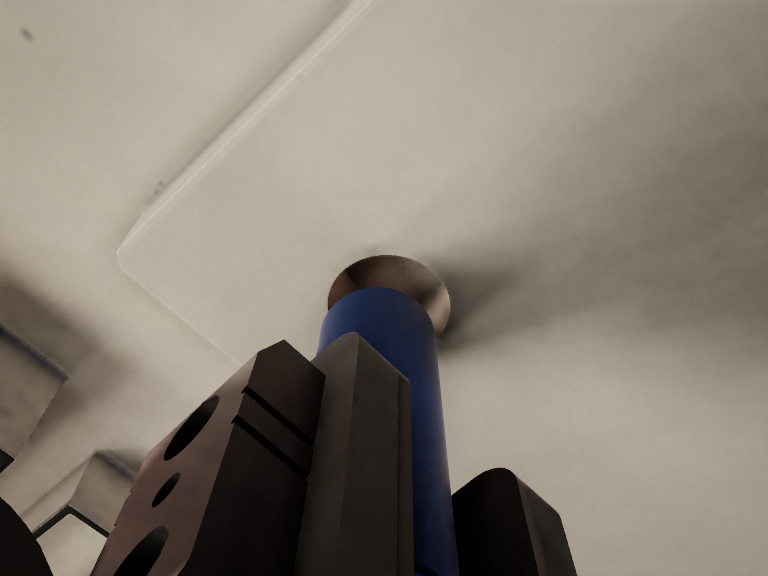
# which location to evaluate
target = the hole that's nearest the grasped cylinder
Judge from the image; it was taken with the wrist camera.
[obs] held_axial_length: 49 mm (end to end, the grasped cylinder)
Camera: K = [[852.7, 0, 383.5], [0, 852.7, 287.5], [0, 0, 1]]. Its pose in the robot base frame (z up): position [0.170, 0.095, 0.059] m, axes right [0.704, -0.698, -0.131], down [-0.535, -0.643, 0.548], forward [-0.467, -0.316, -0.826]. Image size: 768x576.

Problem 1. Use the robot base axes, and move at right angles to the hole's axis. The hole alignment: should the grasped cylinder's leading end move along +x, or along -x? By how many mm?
1.9 mm +x
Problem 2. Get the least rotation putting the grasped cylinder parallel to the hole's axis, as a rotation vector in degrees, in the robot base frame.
[1, -11, 0]
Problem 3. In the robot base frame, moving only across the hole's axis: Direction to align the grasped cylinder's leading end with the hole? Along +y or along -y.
+y
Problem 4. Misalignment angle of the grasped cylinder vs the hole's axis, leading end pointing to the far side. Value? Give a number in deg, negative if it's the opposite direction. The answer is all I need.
9
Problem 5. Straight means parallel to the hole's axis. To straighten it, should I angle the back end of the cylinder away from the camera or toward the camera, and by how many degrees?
Away from the camera, 9 degrees
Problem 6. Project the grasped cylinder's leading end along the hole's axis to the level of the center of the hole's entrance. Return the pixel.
[382, 318]
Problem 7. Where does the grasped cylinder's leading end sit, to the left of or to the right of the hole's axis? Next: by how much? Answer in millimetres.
0.5 mm left
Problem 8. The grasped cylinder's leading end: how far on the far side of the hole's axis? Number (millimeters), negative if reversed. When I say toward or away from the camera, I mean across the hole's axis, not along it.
2.0
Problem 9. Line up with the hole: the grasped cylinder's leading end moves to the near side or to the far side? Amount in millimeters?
2.0 mm to the near side
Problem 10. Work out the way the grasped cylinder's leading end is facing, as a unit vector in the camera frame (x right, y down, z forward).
[0.00, -0.43, 0.90]
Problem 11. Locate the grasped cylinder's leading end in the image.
[377, 339]
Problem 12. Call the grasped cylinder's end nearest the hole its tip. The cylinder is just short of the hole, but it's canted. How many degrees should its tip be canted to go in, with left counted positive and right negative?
-6°
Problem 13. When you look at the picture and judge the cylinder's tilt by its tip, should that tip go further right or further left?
The tip should go further right.
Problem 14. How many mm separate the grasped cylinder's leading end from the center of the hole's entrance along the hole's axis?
4.7 mm
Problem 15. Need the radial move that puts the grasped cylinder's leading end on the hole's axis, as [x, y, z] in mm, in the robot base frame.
[1.9, 0.7, 0.0]
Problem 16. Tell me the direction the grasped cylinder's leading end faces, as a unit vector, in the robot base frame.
[-0.19, -0.01, -0.98]
